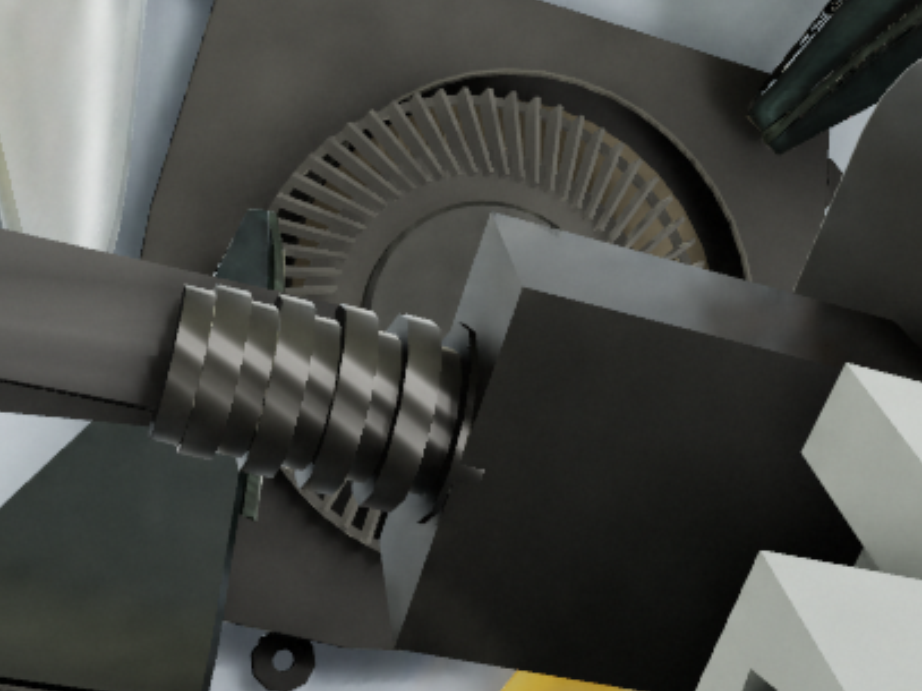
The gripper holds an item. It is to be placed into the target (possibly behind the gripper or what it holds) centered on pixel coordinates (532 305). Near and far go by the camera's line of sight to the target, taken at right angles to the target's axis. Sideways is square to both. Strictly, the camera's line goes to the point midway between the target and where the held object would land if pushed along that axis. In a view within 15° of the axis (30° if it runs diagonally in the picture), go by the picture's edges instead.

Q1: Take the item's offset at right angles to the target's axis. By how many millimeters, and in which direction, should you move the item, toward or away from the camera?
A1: 8.3 mm away from the camera
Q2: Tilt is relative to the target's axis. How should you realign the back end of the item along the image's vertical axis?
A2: Tilt it up
